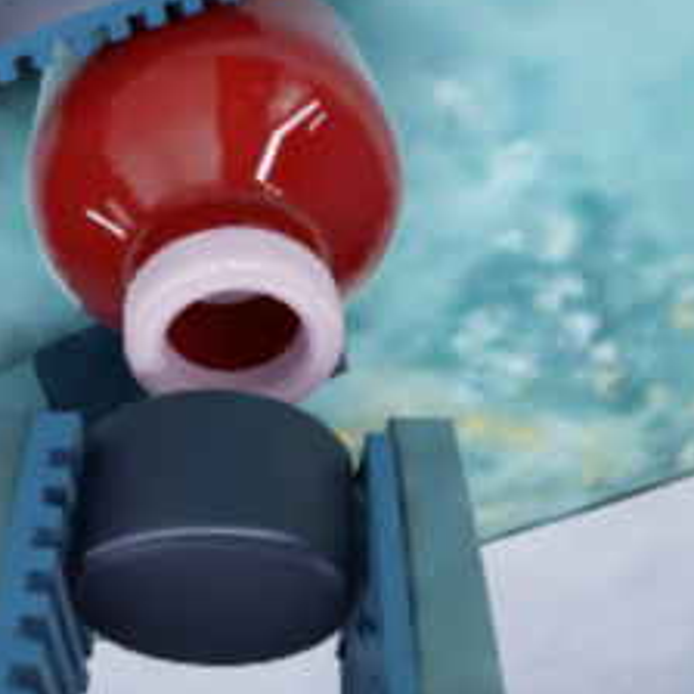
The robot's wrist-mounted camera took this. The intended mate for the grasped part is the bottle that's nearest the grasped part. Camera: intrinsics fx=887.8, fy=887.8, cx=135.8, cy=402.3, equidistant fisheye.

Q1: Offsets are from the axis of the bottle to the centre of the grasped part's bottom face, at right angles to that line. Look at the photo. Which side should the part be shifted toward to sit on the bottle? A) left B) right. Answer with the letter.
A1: B

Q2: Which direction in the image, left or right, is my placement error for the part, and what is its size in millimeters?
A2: Left, 3 mm

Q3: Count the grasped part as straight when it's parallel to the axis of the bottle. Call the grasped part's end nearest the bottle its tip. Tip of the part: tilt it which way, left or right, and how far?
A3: 6° to the left

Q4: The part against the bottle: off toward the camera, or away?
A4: away

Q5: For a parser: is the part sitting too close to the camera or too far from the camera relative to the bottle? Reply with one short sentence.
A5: It is too far from the camera.

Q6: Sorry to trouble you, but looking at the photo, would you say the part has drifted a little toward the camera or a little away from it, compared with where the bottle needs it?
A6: away
